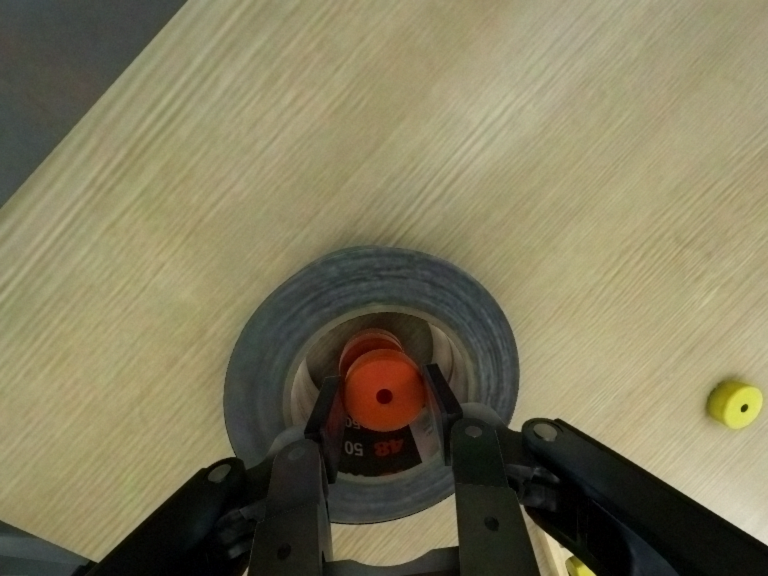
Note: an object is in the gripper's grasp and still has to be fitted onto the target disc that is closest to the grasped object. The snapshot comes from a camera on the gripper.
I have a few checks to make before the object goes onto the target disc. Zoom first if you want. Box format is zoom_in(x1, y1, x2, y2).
zoom_in(290, 310, 440, 460)
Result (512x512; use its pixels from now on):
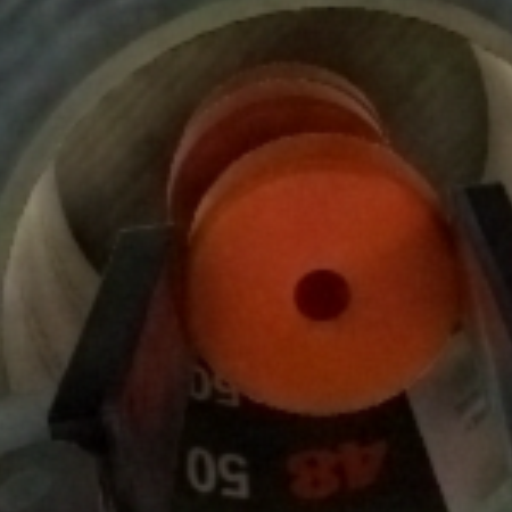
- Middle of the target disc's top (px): (289, 212)
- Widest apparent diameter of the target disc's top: 237 px
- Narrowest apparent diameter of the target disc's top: 212 px
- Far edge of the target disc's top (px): (317, 314)
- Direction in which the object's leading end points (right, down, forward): [-0.02, -0.19, 0.98]
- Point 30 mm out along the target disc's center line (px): (319, 332)
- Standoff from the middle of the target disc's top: 1.19 cm
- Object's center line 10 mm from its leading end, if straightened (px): (332, 292)
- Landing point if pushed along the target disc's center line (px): (308, 211)
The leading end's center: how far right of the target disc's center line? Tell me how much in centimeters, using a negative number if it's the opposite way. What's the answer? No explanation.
0.28
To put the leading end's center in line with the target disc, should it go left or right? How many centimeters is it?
0.28 cm left
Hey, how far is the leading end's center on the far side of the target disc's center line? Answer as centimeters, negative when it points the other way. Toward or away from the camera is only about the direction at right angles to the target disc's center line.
0.08
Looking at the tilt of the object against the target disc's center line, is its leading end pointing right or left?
Right
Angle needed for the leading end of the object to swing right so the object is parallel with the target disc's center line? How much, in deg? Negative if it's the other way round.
-8
